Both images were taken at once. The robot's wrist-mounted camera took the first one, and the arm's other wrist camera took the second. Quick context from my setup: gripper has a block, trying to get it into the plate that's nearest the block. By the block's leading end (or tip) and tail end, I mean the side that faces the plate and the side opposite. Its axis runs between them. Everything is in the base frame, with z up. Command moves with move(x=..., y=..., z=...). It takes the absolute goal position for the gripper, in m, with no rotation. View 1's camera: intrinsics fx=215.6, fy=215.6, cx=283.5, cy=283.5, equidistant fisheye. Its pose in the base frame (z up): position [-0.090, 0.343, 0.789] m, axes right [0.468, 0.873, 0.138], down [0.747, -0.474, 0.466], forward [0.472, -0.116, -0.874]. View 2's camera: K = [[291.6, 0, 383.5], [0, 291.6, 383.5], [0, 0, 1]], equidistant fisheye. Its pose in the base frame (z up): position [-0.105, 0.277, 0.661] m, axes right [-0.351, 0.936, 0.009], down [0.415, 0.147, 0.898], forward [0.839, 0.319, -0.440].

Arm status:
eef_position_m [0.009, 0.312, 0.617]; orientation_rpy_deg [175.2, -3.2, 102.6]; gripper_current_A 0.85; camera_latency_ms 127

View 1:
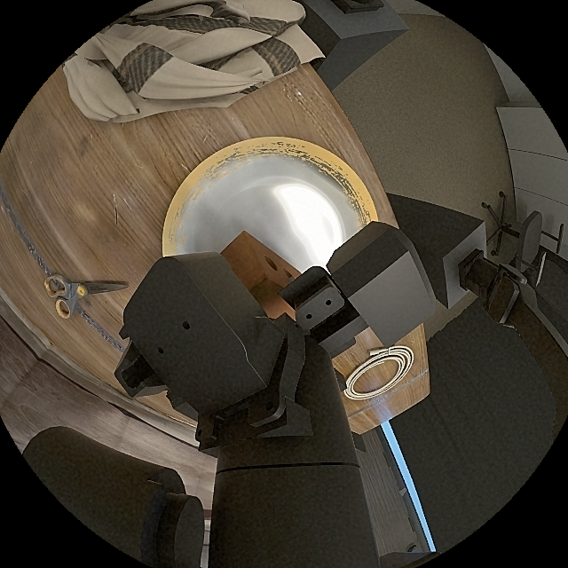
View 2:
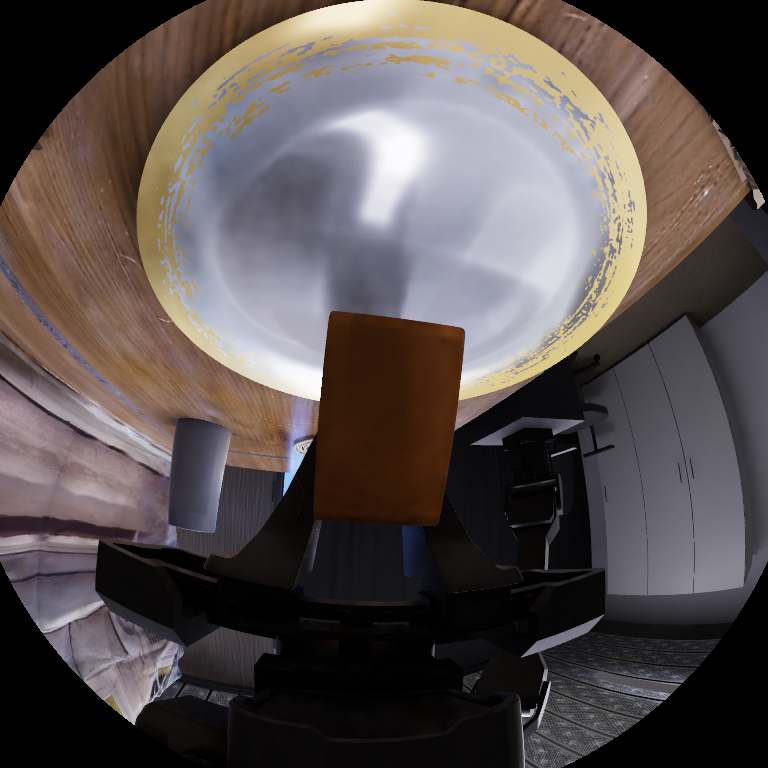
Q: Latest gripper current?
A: 0.85 A
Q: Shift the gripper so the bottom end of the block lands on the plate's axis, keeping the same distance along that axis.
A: move(x=0.018, y=0.323, z=0.617)
